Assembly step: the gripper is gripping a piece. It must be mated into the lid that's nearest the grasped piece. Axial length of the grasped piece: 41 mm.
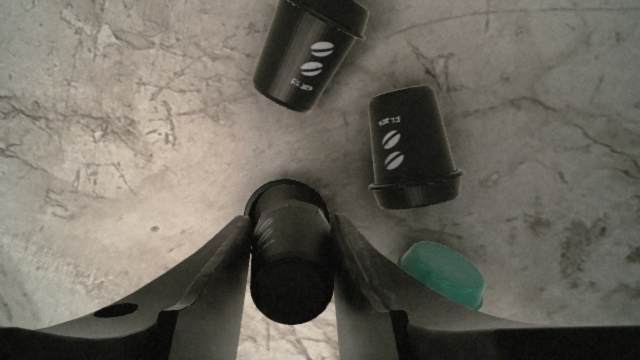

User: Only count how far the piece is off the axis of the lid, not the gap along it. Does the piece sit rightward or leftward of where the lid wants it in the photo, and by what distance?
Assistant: Rightward, 4.1 mm
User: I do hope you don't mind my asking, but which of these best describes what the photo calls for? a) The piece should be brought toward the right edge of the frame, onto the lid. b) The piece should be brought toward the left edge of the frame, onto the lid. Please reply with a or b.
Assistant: b
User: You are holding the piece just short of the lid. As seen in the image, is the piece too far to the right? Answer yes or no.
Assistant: Yes
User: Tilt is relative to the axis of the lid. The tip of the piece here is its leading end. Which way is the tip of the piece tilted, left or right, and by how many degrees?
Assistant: Left, 6.4 degrees
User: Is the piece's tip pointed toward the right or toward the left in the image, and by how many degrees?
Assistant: Toward the left, 6.4°
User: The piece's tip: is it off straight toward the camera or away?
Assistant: Toward, by 3.2°.
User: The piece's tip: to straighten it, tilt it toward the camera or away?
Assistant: Away, by 3.2°.
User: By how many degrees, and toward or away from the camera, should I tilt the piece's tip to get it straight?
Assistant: 3.2 degrees, away from the camera.
